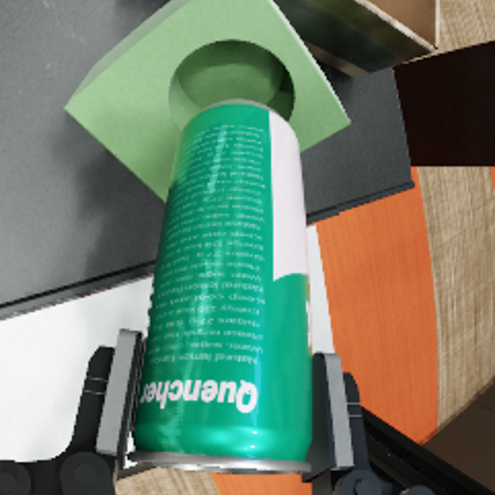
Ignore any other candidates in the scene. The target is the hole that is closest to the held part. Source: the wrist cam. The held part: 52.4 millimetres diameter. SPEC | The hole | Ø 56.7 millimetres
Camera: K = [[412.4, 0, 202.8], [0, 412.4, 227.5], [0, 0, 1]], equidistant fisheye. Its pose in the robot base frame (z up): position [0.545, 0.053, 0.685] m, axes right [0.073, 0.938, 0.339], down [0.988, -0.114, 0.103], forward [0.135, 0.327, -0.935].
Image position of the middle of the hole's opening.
(231, 99)

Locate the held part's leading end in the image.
(238, 140)

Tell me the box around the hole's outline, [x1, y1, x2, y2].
[168, 40, 294, 152]

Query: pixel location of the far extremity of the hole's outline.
(235, 152)

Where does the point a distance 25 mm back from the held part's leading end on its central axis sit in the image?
(236, 182)

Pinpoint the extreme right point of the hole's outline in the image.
(295, 97)

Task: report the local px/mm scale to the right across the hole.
2.2

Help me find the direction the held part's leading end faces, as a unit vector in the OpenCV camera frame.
[0.09, -0.81, 0.58]

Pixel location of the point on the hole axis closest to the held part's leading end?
(232, 111)

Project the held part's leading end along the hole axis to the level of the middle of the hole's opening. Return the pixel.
(237, 128)

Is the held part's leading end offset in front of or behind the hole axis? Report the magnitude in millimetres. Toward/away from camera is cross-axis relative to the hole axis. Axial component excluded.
Behind, 14.7 mm

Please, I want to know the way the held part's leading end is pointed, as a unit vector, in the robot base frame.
[-0.72, 0.36, -0.60]

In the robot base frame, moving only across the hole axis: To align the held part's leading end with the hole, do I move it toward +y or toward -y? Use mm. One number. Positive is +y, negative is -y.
-5.1

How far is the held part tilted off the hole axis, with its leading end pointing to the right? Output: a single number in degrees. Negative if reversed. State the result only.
+4

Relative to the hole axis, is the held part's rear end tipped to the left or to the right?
Left

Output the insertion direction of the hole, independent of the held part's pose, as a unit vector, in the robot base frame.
[-0.57, 0.35, -0.74]

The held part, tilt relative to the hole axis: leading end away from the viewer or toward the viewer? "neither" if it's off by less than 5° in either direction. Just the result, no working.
Toward

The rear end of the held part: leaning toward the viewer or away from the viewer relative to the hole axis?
Away
